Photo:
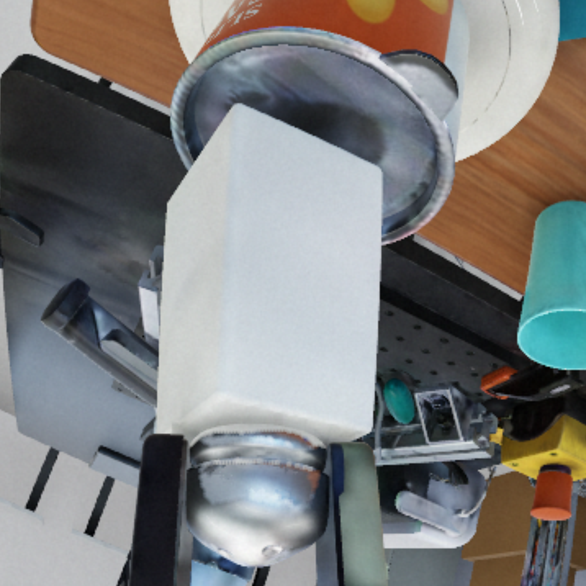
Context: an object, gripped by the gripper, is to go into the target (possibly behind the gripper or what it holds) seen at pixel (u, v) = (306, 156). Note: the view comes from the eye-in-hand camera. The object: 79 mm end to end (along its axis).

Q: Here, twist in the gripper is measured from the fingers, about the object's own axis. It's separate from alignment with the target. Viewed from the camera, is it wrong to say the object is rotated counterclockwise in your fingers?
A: Yes
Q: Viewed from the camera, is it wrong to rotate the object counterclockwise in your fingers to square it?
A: No
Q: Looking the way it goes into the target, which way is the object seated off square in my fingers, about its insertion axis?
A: Clockwise
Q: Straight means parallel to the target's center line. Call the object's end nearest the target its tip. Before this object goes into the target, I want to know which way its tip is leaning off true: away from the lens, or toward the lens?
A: Away from the lens
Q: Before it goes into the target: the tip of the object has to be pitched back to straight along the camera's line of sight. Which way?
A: Toward the lens
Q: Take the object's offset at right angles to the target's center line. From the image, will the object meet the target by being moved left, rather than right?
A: No
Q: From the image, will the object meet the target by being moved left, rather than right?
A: No
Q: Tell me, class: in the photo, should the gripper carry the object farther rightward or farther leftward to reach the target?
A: It should carry it farther rightward.
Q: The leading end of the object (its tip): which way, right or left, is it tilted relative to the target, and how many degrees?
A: Left, 14.2°
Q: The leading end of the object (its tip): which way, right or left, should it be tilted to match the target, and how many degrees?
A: Right, 14.2°
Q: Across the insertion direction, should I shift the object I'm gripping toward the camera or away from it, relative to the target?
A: I should shift it toward the camera.
